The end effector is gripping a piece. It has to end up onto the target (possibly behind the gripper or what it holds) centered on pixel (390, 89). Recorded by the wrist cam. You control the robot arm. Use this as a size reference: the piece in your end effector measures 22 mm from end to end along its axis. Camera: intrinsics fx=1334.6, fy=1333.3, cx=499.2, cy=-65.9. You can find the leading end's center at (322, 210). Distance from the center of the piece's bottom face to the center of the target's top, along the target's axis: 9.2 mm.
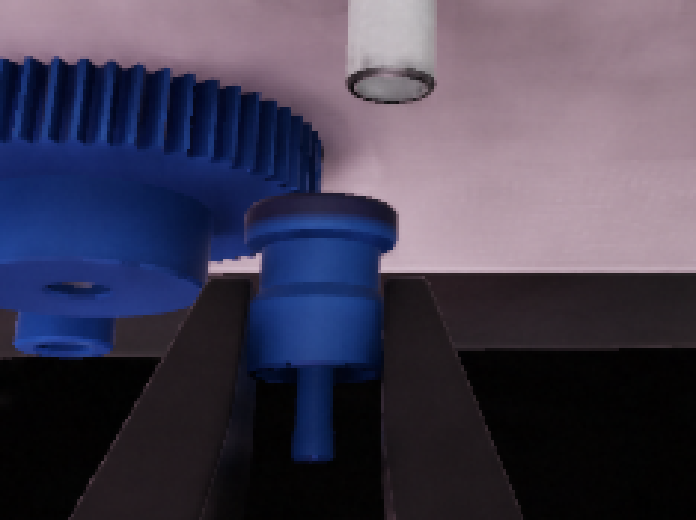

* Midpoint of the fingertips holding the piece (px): (333, 289)
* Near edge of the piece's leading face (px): (321, 191)
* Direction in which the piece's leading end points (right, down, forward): [-0.02, -0.90, 0.43]
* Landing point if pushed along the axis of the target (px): (326, 118)
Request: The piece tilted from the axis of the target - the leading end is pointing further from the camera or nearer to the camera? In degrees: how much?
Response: 2 degrees nearer
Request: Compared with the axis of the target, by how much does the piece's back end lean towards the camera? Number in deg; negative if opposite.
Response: -2
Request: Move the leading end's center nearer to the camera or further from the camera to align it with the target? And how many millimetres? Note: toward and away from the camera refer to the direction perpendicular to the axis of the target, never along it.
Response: 8.4 mm nearer
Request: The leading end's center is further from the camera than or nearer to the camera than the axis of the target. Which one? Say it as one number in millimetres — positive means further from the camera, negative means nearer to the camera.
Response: 8.4
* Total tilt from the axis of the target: 2 degrees
